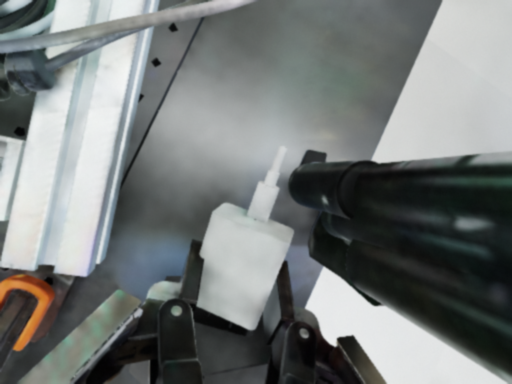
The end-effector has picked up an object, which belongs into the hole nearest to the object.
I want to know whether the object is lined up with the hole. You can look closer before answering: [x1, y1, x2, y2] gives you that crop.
[60, 84, 360, 384]
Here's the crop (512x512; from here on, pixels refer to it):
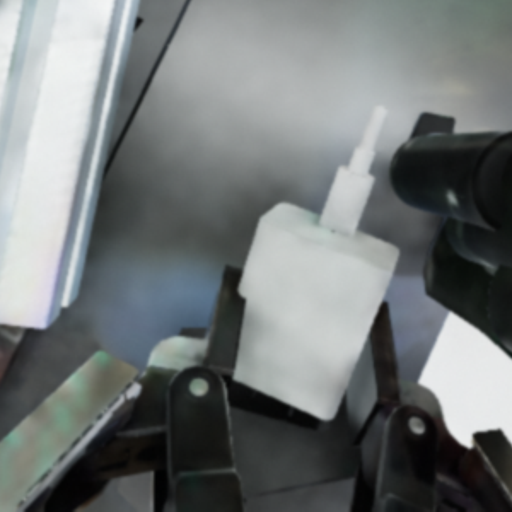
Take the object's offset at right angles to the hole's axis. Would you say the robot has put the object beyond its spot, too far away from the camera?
No
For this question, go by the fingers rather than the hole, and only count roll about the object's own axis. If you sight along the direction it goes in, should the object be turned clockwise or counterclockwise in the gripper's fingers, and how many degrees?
Counterclockwise, 20 degrees
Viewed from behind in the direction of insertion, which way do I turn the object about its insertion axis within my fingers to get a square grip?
Anticlockwise
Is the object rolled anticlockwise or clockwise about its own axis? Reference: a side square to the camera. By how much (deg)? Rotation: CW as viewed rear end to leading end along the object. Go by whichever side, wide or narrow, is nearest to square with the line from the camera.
6° clockwise
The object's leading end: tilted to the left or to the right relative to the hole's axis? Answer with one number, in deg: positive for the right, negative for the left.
-1
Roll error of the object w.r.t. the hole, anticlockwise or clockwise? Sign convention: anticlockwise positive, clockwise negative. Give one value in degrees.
-11
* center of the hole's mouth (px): (270, 391)
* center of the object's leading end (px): (272, 401)
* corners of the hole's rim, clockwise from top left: (218, 353), (331, 386), (328, 434), (200, 398)
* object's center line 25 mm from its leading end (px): (297, 330)
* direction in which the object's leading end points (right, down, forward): [-0.32, 0.91, 0.27]
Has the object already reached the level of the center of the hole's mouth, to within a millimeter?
yes
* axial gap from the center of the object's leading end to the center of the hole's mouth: 0 mm
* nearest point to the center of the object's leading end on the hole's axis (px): (270, 391)
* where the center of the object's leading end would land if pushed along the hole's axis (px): (272, 402)
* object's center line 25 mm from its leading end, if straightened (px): (296, 331)
